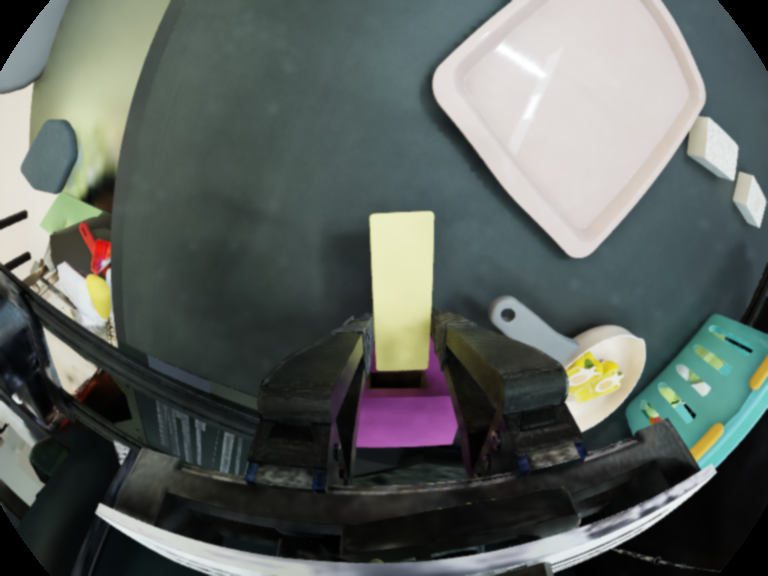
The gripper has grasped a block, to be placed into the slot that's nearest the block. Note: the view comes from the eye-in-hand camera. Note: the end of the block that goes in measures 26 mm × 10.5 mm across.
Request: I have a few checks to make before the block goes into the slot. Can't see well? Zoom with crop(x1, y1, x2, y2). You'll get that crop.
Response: crop(230, 150, 530, 450)
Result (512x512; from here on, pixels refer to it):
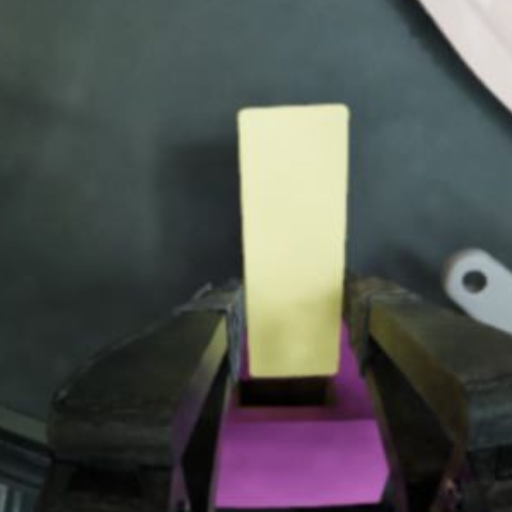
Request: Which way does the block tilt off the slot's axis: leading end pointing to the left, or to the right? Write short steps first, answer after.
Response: Leading end at (293,368)
50 mm back along its center line: (292,207)
If it were straight, that would be at (304,213)
The difference has a component of 12.2 px to the left
At about 3.91 px/mm, that's 12.2 / 3.91 = 3.1 mm
Its rear end leans asin(3.1 / 50) = 4° that way, so its leading end points to the right
So: Right
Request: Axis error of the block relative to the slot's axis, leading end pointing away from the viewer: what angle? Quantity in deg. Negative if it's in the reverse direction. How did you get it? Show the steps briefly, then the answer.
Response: Leading end at (293,368)
50 mm back along its center line: (292,207)
If it were straight, that would be at (304,213)
The difference has a component of 7.1 px away from the viewer
At about 1.5 px/mm, that's 7.1 / 1.5 = 4.7 mm
Its rear end leans asin(4.7 / 50) = 5° that way, so its leading end points toward the viewer
So: -5
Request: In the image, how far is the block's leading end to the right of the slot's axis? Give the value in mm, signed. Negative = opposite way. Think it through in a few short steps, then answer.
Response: Leading end at (293,368), slot at (284,392)
Gap along the axis ≈ 8.7 mm
Pushed straight in, it lands at (291,389)
Its miss has a component of 6.5 px to the right
Scale that way ≈ 3.25 px/mm
Offset = 6.5 / 3.25 = 2.0 mm
So: +2.0
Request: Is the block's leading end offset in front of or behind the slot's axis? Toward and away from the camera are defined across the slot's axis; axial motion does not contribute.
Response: Behind
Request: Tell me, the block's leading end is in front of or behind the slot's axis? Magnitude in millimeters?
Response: Behind, 1.6 mm
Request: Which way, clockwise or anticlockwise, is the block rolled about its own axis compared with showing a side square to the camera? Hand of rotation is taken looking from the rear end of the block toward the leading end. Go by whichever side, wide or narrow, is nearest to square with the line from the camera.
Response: Anticlockwise
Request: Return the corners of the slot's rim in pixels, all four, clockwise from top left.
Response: (239,379), (327,379), (332,405), (239,406)
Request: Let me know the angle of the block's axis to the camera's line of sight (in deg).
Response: 56°
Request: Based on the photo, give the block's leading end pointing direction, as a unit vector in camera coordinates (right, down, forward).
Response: [0.03, 0.94, 0.34]
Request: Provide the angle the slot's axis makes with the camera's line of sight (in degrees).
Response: 47°
